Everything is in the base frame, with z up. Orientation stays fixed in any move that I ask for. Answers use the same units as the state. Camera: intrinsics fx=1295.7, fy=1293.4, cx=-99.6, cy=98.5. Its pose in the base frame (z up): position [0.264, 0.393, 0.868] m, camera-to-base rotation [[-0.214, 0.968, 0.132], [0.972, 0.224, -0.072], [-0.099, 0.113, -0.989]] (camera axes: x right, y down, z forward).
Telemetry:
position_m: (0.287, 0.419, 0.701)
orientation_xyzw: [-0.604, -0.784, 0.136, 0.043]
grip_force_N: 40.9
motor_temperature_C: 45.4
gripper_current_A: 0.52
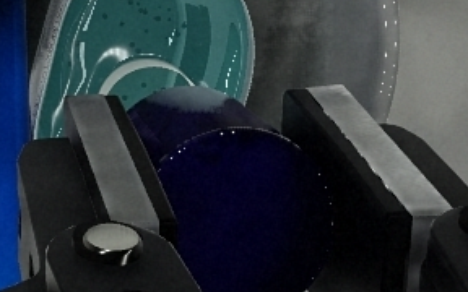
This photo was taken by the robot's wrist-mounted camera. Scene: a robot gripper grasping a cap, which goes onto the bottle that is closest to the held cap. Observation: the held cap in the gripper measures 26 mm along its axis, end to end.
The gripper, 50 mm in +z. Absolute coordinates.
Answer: (0.287, 0.419, 0.751)
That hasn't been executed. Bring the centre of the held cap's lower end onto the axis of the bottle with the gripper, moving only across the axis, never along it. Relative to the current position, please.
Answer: (-0.004, -0.004, 0.000)
